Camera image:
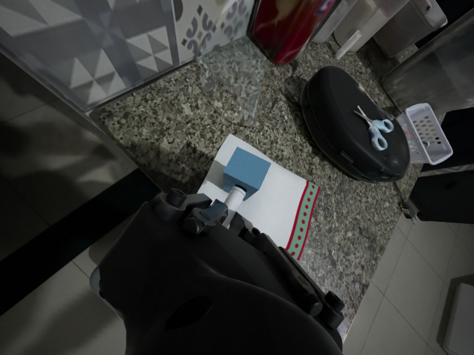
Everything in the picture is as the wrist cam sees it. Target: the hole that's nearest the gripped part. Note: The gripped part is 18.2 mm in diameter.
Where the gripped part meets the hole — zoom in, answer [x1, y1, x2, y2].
[190, 150, 290, 250]
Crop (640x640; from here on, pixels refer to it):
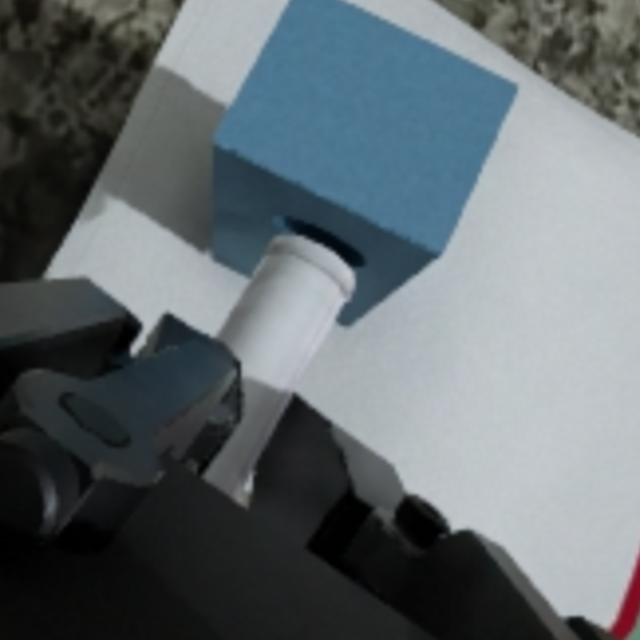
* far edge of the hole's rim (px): [314, 252]
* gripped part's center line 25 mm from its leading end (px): [249, 374]
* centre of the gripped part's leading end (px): [313, 261]
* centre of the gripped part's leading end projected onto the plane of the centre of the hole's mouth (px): [320, 248]
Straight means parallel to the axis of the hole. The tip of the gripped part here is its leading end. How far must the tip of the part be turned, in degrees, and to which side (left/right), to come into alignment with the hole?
3 degrees, left
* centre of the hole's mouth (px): [319, 242]
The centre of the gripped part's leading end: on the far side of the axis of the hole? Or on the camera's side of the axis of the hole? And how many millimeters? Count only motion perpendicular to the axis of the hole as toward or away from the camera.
Can't tell exactly from this view: probably between 6.0 mm to the camera's side and 8.0 mm to the far side. I'd look again from closer, or from another side.
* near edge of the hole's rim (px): [325, 230]
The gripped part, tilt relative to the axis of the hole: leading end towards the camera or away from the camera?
away
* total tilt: 11°
